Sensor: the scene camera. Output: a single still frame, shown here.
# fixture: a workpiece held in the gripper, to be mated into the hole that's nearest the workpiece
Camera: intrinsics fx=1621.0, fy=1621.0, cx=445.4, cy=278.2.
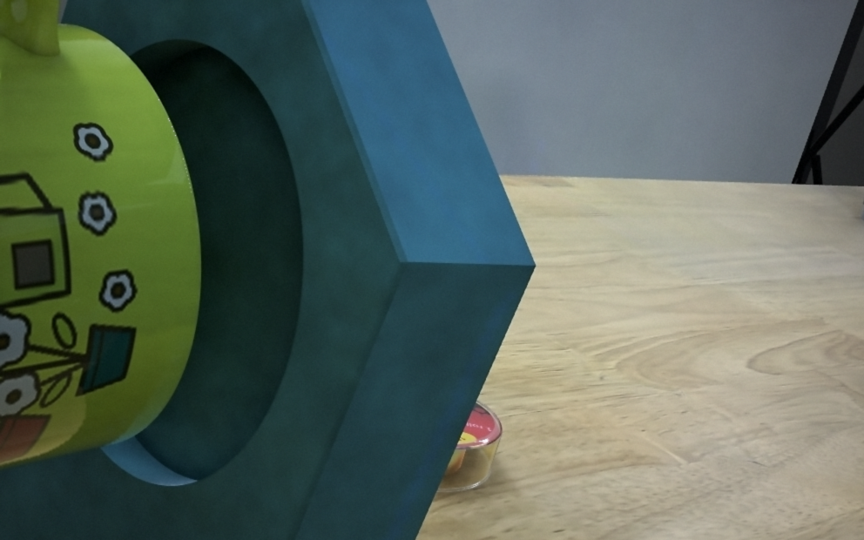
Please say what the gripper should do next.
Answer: Tilt the workpiece's back end 8° up in the image, pivoting on its leading end. Move the workpiece 4.7 mm down in the image and 12.4 mm closer to the camera. Then guide it straight in.
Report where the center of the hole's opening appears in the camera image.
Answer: (162, 262)
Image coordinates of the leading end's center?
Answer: (77, 236)
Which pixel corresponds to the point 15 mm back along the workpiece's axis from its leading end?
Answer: (10, 244)
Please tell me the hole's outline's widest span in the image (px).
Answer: 445 px
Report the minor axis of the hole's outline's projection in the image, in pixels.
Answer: 255 px
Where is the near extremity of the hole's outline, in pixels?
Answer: (303, 268)
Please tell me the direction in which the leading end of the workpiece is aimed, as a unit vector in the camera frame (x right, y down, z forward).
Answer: [0.70, -0.12, 0.70]
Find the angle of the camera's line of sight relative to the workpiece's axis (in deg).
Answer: 58°
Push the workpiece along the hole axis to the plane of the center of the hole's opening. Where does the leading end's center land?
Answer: (128, 238)
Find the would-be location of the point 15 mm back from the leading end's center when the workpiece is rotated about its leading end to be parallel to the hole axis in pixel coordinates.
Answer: (9, 233)
